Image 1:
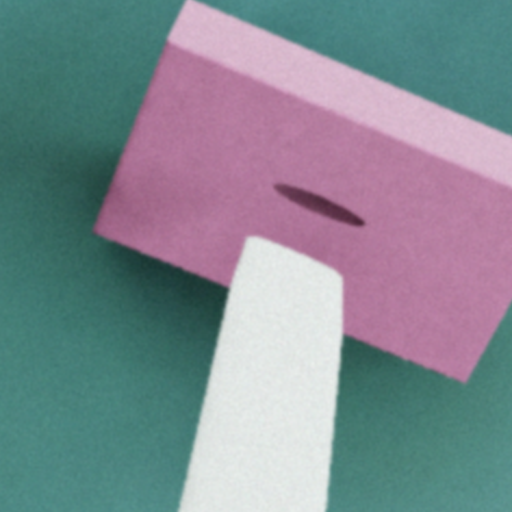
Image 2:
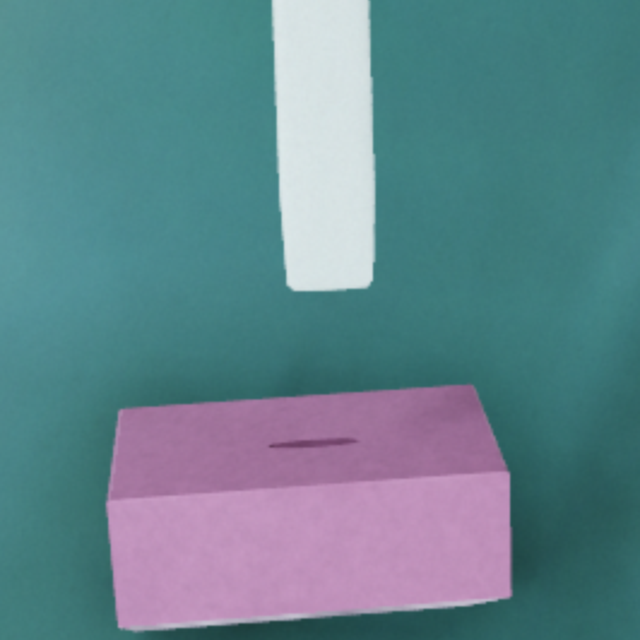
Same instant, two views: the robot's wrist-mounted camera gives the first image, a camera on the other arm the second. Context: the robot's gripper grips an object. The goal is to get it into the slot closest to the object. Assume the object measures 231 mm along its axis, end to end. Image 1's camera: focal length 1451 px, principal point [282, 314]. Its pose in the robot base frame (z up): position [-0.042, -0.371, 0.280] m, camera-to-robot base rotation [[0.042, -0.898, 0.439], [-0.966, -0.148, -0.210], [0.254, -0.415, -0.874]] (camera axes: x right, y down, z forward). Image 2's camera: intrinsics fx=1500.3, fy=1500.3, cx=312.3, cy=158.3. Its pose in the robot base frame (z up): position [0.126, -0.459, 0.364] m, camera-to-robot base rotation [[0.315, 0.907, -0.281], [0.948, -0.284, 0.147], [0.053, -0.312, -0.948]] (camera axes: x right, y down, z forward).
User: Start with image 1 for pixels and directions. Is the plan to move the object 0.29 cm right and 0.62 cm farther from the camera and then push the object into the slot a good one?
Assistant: Yes. It's already straight, so go ahead.
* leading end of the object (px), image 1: [295, 254]
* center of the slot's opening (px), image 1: [319, 205]
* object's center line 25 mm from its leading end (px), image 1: [284, 323]
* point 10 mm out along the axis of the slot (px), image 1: [316, 227]
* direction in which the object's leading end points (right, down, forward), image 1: [0.07, -0.44, 0.89]
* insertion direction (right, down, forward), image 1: [0.07, -0.46, 0.88]
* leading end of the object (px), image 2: [330, 289]
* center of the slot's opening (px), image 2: [314, 443]
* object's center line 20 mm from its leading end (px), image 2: [326, 191]
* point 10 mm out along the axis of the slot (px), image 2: [311, 398]
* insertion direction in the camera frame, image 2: [0.05, 0.96, 0.28]
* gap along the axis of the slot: 3.52 cm
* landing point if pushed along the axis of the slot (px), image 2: [337, 453]
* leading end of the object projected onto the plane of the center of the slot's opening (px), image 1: [308, 171]
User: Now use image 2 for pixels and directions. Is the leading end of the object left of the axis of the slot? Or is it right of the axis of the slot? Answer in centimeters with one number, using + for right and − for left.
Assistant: 0.47
